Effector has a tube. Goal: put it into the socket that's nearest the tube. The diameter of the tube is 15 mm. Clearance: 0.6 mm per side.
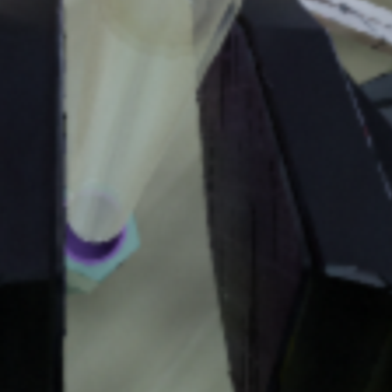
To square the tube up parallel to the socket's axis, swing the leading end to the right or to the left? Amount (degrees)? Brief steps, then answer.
Leading end at (96, 210)
50 mm back along its center line: (109, 171)
If it were straight, that would be at (111, 175)
The difference has a component of 2.3 px to the left
At about 5.3 px/mm, that's 2.3 / 5.3 = 0.4 mm
Its rear end leans asin(0.4 / 50) = 0° that way
Answer: 0 deg

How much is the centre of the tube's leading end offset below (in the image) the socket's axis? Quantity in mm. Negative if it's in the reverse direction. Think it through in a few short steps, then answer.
Leading end at (96, 210), socket at (90, 226)
Gap along the axis ≈ 18.1 mm
Pushed straight in, it lands at (92, 219)
Its miss has a component of 7.3 px toward the top of the picture
Scale that way ≈ 4.01 px/mm
Offset = 7.3 / 4.01 = 1.8 mm
Answer: -1.8

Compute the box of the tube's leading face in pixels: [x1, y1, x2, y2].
[65, 178, 127, 242]

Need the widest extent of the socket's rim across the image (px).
66 px

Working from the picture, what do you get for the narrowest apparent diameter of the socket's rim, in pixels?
62 px

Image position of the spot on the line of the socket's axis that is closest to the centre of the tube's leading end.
(94, 217)
